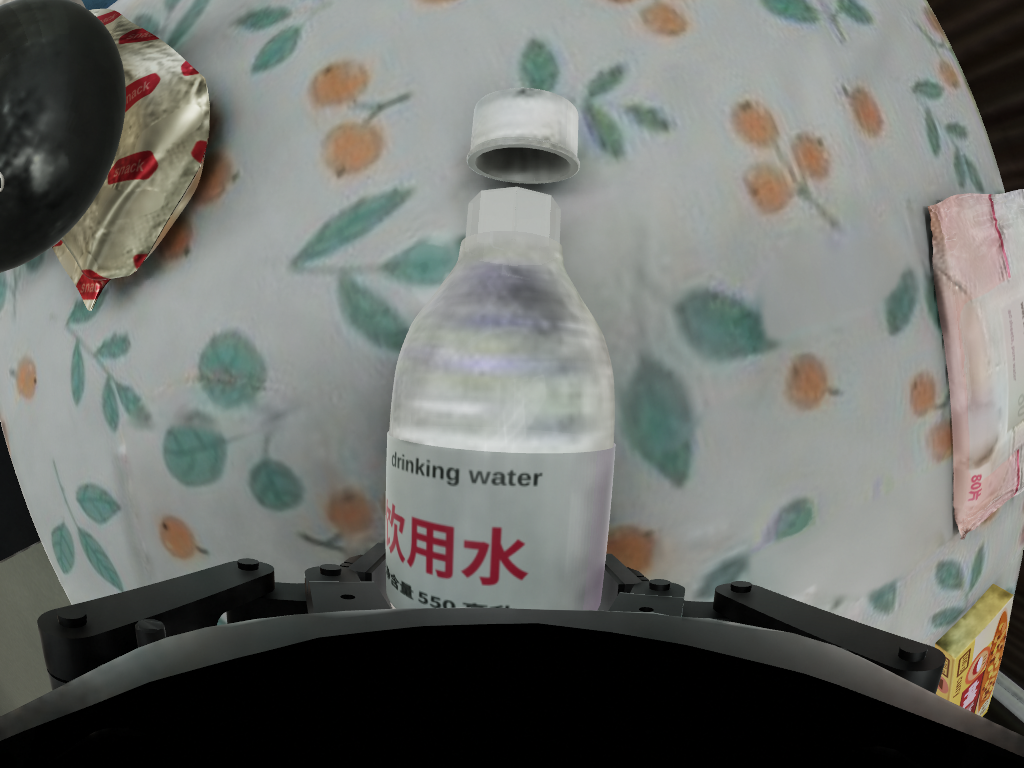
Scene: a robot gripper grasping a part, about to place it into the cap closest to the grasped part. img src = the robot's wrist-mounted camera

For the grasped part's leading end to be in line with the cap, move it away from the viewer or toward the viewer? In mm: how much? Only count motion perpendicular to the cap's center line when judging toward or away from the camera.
0.9 mm toward

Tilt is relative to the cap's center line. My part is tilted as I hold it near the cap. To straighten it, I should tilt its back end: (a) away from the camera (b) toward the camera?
a

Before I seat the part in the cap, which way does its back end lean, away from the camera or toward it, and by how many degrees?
Toward the camera, by 6.0 degrees.

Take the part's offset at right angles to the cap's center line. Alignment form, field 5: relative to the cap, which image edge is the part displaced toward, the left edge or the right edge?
Left edge

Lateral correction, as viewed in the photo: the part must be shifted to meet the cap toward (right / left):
Right

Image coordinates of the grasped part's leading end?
(514, 205)

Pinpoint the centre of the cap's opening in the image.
(523, 165)

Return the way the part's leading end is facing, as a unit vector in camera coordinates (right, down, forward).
[0.05, -1.00, 0.01]

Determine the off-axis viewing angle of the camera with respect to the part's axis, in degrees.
67.7

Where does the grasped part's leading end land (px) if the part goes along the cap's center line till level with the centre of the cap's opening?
(517, 166)

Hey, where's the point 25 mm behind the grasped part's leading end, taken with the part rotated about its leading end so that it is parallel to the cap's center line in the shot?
(509, 293)

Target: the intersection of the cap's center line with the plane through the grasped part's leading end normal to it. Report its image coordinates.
(520, 204)
